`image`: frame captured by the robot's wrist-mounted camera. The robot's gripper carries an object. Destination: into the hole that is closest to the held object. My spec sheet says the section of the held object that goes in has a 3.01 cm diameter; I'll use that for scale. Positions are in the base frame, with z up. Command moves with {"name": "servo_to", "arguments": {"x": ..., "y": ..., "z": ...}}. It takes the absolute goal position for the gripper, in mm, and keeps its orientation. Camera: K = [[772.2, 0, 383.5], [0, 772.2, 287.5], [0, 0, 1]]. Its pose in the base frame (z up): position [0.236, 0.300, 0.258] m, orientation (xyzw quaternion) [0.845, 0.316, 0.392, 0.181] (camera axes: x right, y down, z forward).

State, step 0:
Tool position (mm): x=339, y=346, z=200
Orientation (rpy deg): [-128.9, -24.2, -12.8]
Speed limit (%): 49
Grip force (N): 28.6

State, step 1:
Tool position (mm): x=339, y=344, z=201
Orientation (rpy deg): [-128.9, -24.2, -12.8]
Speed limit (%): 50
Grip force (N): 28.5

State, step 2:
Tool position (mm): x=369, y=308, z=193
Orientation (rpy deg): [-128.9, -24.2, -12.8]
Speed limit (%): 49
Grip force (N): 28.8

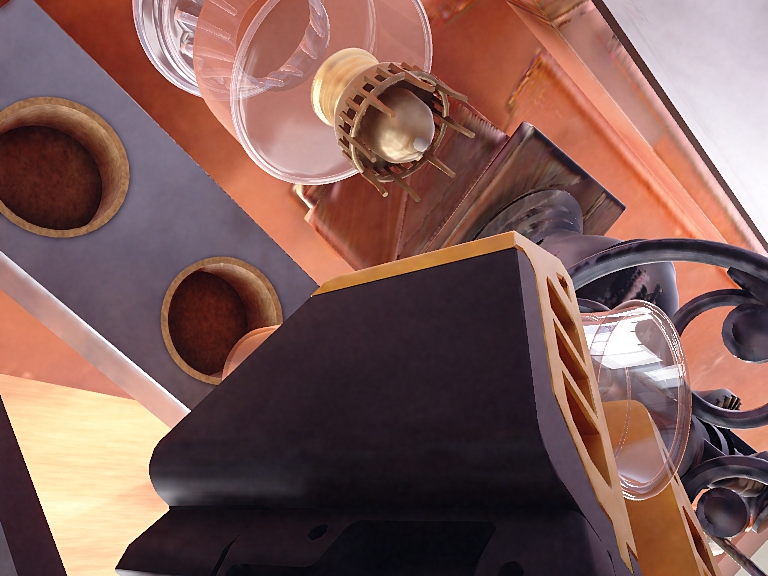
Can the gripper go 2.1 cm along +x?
{"name": "servo_to", "arguments": {"x": 390, "y": 308, "z": 193}}
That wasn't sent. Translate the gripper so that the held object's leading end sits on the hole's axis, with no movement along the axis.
{"name": "servo_to", "arguments": {"x": 359, "y": 317, "z": 182}}
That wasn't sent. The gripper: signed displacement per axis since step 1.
x=30, y=-36, z=-8
